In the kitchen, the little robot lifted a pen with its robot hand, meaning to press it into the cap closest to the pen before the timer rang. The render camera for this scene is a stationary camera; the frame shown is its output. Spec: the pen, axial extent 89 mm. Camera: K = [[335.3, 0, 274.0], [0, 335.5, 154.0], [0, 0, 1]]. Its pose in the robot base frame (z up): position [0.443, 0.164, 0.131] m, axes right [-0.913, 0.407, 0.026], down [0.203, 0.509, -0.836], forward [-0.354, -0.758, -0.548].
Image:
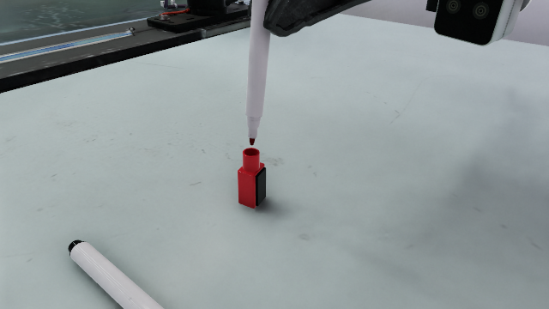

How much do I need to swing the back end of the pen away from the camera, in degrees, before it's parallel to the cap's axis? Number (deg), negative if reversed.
-2
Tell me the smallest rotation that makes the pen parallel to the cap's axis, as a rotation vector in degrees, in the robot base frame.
[0, 5, 0]
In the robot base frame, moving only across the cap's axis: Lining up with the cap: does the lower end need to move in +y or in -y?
+y
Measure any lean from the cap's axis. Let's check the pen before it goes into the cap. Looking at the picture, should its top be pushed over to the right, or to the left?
Left
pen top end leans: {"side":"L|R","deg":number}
{"side":"R","deg":5}
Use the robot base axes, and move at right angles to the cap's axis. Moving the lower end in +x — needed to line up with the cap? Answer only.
Yes
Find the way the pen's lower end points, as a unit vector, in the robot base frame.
[0.08, 0.00, -1.00]
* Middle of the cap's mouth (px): (251, 152)
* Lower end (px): (251, 145)
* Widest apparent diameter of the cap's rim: 14 px
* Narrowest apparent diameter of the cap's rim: 7 px
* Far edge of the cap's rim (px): (251, 148)
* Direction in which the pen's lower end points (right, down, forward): [-0.10, 0.85, 0.52]
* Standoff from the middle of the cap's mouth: 3 mm
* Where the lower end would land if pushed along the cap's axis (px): (251, 149)
